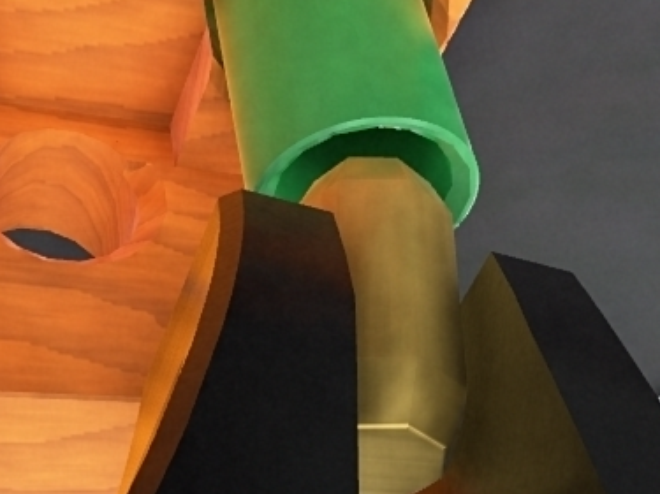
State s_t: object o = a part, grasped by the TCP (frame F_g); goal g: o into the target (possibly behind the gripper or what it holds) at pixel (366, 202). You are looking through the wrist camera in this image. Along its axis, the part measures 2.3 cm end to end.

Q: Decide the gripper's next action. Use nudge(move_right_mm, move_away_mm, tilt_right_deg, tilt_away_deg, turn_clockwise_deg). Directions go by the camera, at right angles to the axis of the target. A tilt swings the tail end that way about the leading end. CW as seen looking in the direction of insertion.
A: nudge(-0.5, 4.6, 9, 6, 0)
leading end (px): (371, 196)
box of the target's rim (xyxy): [267, 133, 462, 264]
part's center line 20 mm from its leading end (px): (376, 424)
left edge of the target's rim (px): (269, 227)
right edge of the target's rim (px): (463, 178)
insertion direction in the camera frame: [-0.22, -0.75, 0.62]
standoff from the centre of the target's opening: 3.3 mm
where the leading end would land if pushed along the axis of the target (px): (362, 163)
